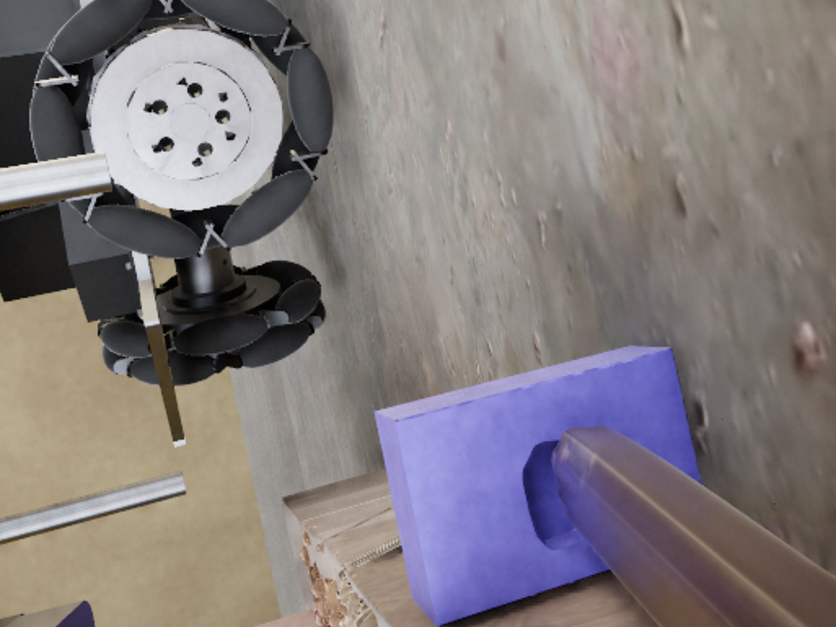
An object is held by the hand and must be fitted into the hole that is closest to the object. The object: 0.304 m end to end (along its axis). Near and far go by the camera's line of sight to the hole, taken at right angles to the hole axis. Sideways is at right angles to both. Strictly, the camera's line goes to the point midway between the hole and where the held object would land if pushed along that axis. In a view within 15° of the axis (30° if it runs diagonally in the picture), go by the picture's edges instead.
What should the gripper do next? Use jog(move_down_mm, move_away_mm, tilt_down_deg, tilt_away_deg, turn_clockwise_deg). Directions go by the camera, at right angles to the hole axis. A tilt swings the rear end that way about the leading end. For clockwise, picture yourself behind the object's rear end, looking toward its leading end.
jog(7.4, -5.1, -5, 8, 0)

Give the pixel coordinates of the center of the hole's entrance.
[564, 491]

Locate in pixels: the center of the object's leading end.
[591, 473]

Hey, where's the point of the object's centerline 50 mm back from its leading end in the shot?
[627, 506]

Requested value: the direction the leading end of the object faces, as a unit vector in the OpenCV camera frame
[-0.17, 0.09, 0.98]

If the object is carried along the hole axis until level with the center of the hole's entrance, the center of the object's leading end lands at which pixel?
[588, 472]

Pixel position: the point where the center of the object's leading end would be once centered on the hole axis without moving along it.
[566, 492]
